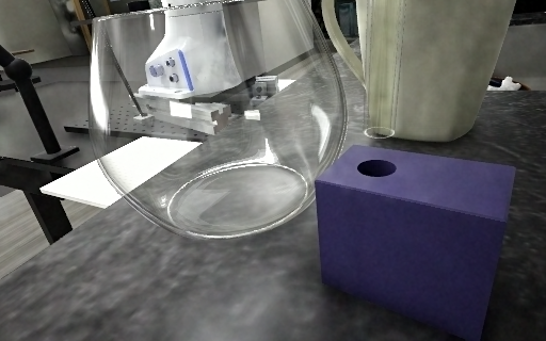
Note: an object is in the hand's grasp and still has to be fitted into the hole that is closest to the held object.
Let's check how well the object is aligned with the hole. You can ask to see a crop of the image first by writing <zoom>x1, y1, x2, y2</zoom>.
<zoom>270, 40, 480, 250</zoom>
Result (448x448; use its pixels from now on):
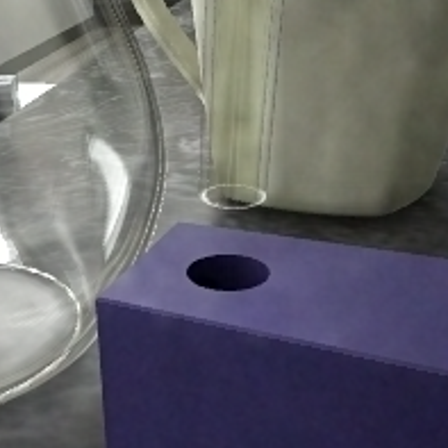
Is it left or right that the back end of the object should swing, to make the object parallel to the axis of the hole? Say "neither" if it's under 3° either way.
neither
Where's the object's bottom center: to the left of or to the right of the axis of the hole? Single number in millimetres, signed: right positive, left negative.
0
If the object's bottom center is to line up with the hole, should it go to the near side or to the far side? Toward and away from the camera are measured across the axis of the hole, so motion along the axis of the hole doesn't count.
near side
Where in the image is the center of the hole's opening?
(227, 271)
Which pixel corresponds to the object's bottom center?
(231, 196)
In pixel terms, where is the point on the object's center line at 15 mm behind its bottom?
(237, 101)
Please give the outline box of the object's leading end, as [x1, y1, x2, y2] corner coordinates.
[198, 183, 266, 210]
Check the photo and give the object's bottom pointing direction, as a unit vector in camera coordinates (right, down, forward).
[0.10, 0.86, 0.50]
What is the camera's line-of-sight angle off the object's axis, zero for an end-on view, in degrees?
66
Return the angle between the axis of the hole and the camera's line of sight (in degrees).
63
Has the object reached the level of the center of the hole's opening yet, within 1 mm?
no
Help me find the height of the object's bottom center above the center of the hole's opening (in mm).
9
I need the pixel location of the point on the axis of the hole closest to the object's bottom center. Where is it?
(228, 218)
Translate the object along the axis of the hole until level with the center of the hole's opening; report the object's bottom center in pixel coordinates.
(230, 247)
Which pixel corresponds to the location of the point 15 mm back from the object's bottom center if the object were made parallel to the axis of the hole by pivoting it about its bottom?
(233, 100)
